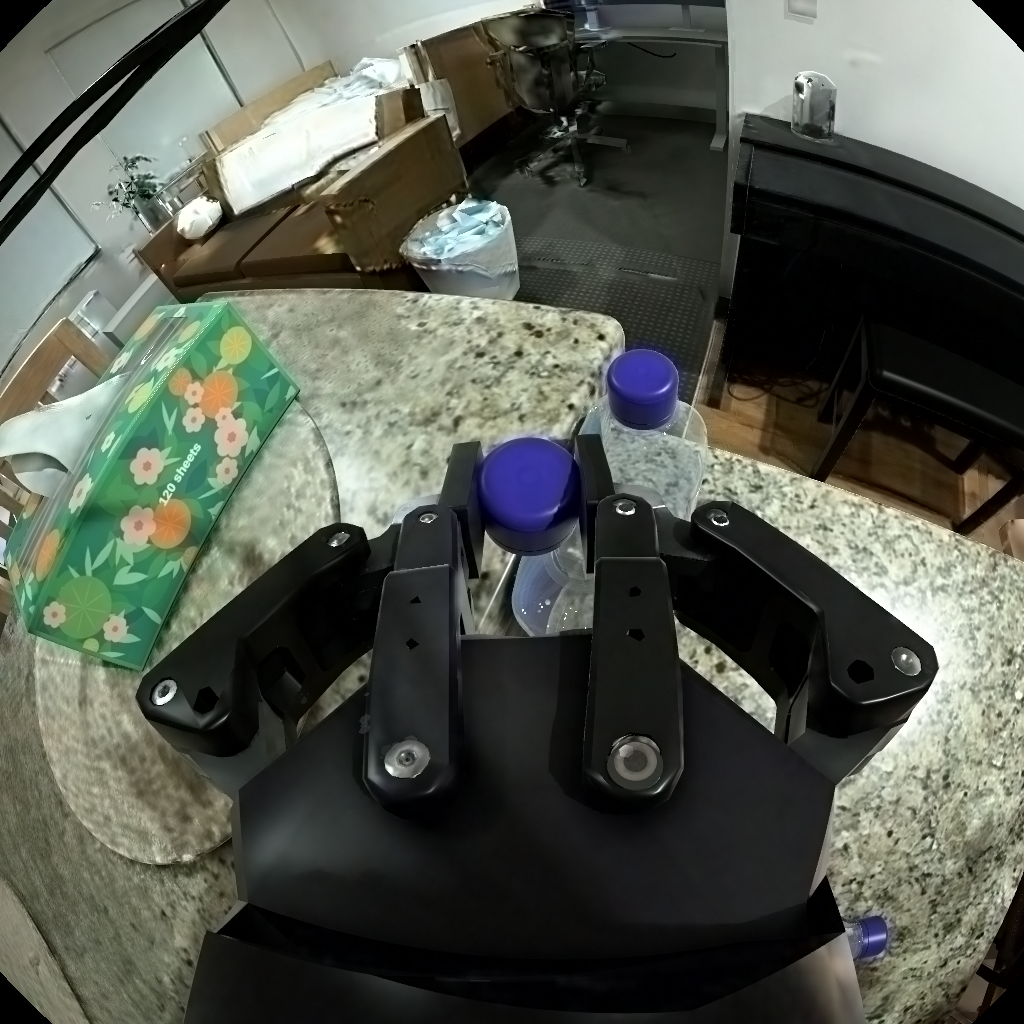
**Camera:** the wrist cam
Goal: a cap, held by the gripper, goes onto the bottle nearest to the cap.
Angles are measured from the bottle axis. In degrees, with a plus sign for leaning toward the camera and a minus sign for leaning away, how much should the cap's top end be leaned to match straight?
-2°

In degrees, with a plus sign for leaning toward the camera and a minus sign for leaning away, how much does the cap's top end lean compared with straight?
+2°

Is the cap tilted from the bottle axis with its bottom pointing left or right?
left

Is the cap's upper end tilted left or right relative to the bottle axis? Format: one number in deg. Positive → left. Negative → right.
-10

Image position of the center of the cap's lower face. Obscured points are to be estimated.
(529, 511)

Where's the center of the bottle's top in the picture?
(582, 529)

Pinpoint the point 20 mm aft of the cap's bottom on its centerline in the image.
(528, 477)

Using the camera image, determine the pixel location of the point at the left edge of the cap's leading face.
(482, 522)

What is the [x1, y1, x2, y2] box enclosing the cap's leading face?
[481, 470, 577, 556]

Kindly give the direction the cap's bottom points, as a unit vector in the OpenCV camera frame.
[0.04, 0.45, 0.89]

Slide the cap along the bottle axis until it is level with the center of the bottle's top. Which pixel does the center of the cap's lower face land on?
(539, 534)

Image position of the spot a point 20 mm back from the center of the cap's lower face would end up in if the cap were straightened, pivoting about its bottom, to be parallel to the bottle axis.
(515, 478)
